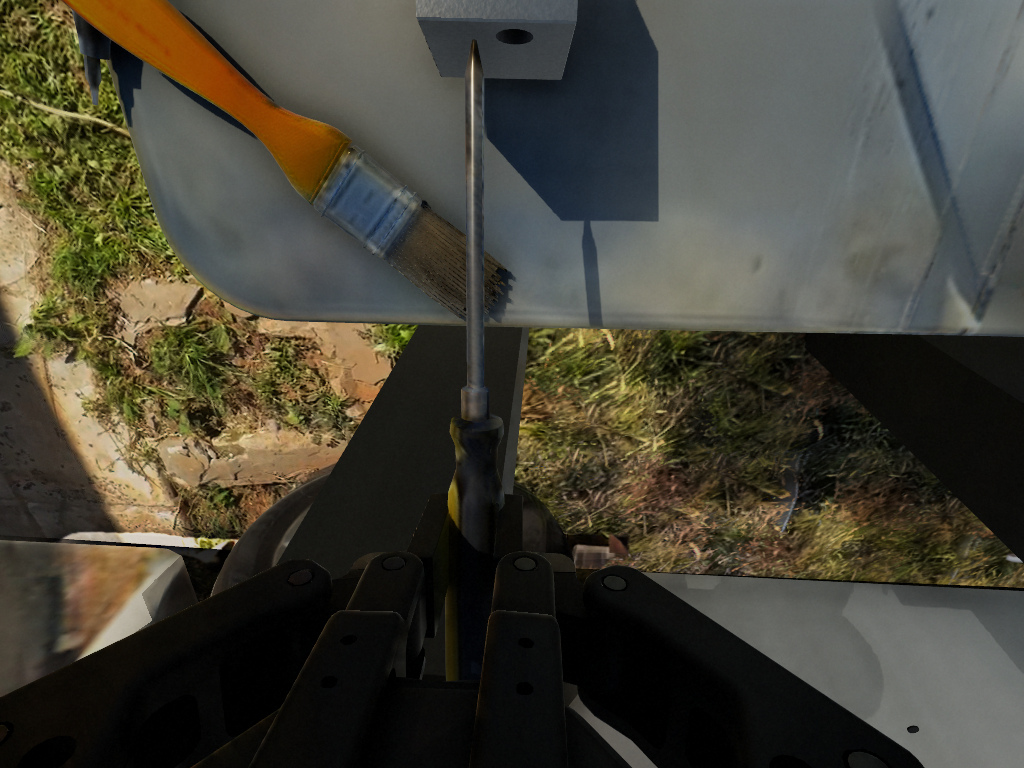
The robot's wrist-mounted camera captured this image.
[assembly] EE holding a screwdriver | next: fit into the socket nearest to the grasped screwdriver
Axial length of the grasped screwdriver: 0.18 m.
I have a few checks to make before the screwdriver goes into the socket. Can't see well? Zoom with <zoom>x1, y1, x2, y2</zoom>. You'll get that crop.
<zoom>390, 0, 570, 180</zoom>
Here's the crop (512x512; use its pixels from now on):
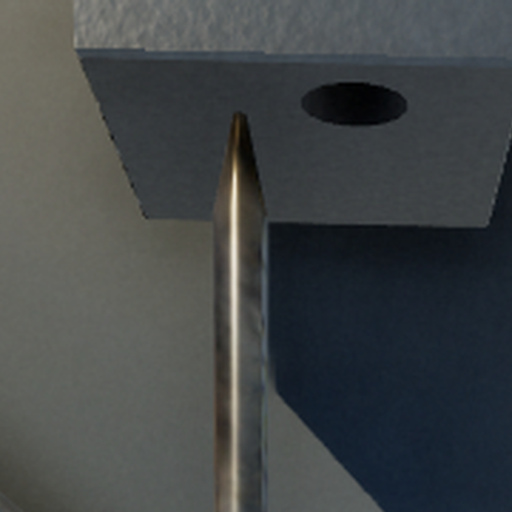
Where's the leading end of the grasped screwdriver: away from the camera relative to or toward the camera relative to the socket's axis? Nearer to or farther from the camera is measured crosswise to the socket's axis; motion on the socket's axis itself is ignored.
Toward
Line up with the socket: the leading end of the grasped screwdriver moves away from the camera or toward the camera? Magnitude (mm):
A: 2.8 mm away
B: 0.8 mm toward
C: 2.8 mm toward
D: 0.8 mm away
A
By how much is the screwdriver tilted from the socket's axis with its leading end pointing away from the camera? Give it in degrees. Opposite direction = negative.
+1
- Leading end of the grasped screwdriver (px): [239, 114]
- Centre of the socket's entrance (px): [354, 105]
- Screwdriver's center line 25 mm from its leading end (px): [238, 434]
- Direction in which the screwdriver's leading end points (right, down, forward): [0.02, -0.98, -0.21]
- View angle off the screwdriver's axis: 69 degrees
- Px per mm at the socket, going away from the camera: 4.7
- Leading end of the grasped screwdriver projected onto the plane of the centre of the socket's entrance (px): [240, 87]
